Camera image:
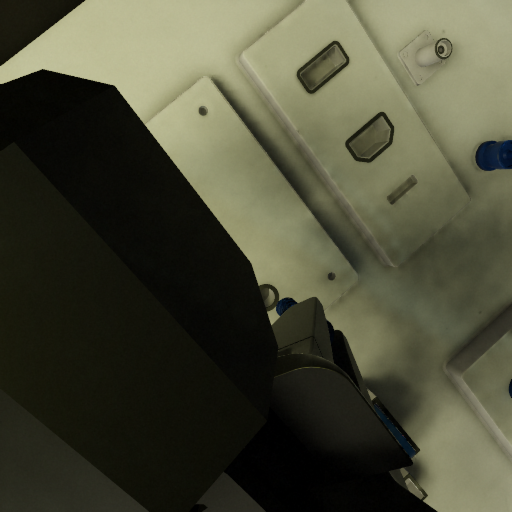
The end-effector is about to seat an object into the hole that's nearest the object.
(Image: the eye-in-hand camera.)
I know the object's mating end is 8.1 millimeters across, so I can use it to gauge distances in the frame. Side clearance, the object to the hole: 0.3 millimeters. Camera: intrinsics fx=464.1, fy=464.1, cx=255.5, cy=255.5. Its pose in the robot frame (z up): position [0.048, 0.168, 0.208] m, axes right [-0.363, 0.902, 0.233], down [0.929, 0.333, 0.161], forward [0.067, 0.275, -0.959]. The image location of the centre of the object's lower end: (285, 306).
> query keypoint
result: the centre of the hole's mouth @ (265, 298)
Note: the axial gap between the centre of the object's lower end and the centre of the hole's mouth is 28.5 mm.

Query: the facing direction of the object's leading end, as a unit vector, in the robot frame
[-0.05, -0.09, -0.99]
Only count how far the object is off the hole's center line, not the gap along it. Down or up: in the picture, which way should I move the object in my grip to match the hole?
down
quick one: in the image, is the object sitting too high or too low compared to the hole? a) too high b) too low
a
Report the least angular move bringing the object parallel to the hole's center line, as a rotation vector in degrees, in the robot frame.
[5, -3, 0]
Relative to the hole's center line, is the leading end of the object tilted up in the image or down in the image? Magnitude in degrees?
Hard to tell from this view: somewhere between 32° up and 4° down. A closer look or another angle would help.
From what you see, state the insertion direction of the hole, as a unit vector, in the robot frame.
[0.00, 0.00, -1.00]
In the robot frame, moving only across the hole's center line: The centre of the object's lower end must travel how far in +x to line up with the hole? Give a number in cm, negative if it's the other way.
0.4
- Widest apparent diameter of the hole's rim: 20 px
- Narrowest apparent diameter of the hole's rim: 19 px
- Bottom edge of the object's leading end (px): (285, 317)
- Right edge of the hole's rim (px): (275, 297)
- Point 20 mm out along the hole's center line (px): (278, 310)
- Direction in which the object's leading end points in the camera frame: [-0.30, -0.24, 0.92]
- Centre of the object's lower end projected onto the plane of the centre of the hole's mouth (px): (266, 289)
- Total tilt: 6°
